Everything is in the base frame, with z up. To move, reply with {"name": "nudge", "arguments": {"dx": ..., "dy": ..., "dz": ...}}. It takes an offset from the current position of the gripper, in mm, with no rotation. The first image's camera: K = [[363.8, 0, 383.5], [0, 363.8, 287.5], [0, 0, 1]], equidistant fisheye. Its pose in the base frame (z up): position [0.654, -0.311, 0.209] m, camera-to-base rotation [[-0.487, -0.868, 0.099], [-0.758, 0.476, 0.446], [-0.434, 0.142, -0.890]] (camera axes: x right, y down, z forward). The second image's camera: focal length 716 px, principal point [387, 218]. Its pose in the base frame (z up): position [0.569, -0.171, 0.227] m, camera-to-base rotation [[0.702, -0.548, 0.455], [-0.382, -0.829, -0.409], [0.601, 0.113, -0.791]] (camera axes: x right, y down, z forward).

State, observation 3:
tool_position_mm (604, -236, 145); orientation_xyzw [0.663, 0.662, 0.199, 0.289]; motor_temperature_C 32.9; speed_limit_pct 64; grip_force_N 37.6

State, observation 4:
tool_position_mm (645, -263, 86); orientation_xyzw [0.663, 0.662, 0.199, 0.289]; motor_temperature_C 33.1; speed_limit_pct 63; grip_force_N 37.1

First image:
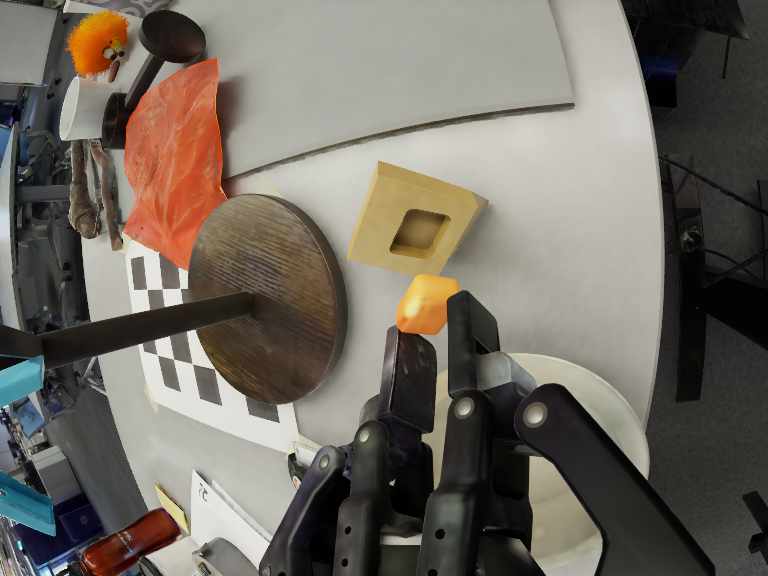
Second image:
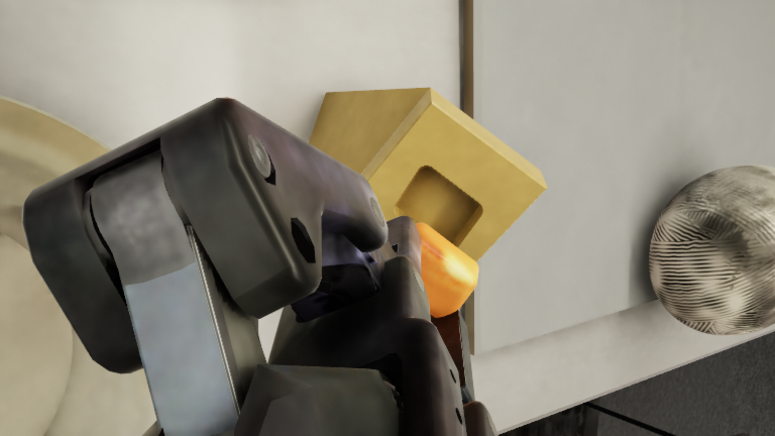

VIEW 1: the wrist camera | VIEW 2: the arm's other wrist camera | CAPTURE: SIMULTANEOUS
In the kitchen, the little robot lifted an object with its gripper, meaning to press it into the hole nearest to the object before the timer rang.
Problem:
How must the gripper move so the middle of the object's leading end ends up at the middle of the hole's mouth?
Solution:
{"name": "nudge", "arguments": {"dx": 23, "dy": -2, "dz": -23}}

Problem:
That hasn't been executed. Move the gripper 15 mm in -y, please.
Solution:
{"name": "nudge", "arguments": {"dx": 0, "dy": -15, "dz": 0}}

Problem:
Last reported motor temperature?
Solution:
33.1 C
